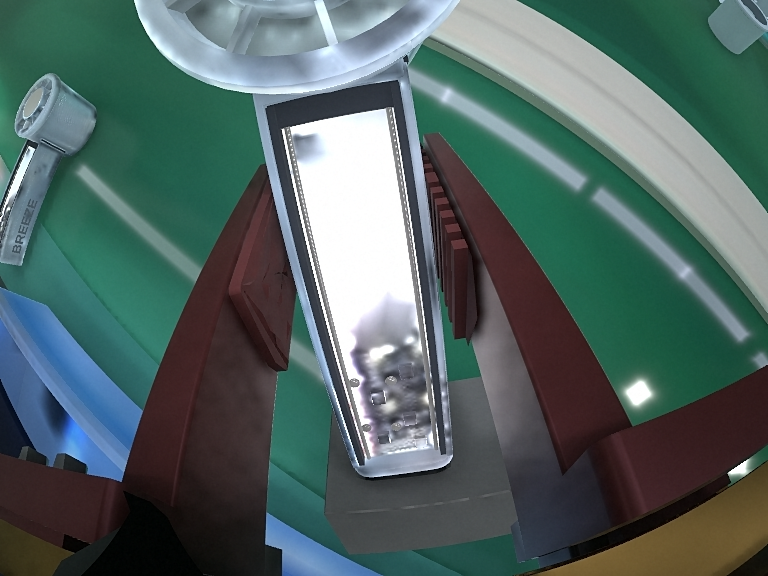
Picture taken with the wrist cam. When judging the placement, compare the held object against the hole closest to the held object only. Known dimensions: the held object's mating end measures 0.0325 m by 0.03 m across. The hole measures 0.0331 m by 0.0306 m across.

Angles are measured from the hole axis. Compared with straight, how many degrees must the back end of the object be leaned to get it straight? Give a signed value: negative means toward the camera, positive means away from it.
-6°
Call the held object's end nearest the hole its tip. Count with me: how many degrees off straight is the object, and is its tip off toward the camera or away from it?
6 degrees, toward the camera.
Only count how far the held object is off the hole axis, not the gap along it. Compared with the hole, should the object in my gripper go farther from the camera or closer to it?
It should go farther from the camera.
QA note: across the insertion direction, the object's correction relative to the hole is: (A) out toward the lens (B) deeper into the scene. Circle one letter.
B
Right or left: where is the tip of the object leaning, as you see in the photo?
right
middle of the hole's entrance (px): [400, 436]
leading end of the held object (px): [401, 435]
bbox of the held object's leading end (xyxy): [354, 396, 456, 480]
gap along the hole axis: 4.7 mm
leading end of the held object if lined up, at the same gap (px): [398, 428]
